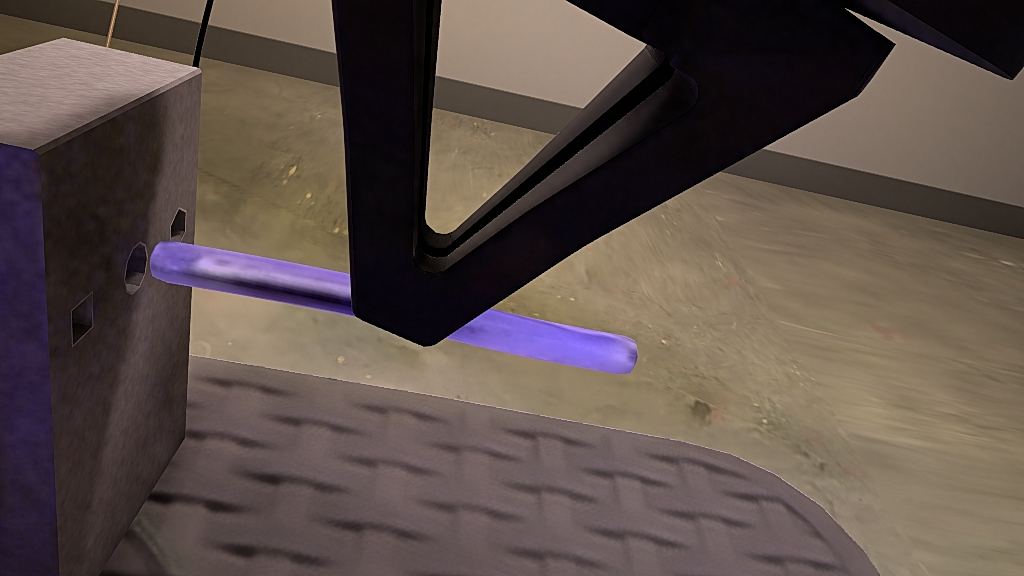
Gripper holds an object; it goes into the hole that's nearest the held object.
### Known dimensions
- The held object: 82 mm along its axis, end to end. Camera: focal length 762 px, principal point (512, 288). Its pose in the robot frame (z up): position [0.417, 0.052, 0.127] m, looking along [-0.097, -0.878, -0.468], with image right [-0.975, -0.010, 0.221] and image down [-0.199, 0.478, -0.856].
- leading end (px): (153, 258)
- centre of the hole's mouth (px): (136, 268)
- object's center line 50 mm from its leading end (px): (453, 320)
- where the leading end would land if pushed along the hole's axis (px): (135, 255)
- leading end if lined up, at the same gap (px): (154, 271)
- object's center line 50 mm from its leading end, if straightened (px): (454, 318)

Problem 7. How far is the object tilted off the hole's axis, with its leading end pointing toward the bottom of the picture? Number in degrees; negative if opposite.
-0.4

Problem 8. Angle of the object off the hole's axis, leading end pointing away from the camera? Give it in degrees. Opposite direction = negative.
0.4

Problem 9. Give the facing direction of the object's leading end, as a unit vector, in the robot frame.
[1.00, -0.01, 0.00]

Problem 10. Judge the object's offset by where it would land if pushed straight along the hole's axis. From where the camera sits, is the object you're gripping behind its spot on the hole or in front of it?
In front

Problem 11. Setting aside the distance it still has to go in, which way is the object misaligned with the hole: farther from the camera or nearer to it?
Nearer

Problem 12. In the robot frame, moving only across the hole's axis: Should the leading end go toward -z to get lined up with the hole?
yes

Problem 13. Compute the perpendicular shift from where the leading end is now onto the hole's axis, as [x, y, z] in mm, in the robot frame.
[0.0, -0.4, -2.7]

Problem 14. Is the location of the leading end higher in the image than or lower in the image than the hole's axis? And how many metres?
higher, 0.002 m

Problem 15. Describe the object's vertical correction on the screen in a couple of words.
Move it down
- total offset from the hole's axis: 0.003 m
